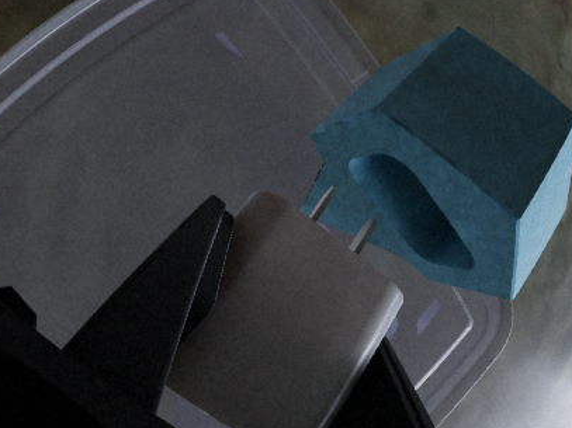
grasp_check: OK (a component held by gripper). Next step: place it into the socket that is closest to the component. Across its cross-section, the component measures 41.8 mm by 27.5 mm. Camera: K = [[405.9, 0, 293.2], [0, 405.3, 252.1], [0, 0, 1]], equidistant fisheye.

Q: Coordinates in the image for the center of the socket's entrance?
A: (411, 215)

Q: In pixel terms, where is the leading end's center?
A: (353, 203)

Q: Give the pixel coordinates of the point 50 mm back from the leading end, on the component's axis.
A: (237, 378)

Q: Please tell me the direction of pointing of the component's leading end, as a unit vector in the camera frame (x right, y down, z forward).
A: [0.54, -0.79, 0.30]

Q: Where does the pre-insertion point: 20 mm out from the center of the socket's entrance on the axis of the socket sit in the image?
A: (367, 267)

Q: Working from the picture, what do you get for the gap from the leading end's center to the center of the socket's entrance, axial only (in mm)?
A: 13 mm

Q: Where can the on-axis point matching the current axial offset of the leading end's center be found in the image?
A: (384, 248)

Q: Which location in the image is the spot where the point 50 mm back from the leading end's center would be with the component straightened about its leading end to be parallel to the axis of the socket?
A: (214, 357)

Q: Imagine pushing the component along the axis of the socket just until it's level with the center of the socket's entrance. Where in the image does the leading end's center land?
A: (384, 169)

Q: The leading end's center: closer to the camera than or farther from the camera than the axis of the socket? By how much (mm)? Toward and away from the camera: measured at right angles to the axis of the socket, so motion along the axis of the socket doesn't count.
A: Closer, 10 mm

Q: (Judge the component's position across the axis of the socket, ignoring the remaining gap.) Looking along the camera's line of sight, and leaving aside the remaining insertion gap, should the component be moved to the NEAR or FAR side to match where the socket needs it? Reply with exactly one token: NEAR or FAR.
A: FAR

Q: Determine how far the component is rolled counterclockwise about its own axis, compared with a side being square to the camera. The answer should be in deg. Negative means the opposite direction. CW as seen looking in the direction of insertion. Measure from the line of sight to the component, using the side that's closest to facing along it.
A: -11

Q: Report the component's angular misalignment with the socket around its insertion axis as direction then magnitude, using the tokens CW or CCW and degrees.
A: CCW 13

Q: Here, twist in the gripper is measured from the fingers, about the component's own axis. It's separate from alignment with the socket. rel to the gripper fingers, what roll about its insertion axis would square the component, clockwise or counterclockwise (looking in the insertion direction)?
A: clockwise

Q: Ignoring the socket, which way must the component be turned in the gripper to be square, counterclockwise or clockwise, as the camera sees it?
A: It must be turned clockwise in the gripper.

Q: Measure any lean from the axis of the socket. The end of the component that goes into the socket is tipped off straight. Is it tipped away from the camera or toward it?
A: away

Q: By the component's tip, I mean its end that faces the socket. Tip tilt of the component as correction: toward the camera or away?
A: As correction, the tip should be tilted 7° toward the camera.

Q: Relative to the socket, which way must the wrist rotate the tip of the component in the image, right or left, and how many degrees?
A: Right, 8 degrees

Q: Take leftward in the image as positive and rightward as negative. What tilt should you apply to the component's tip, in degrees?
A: -8°
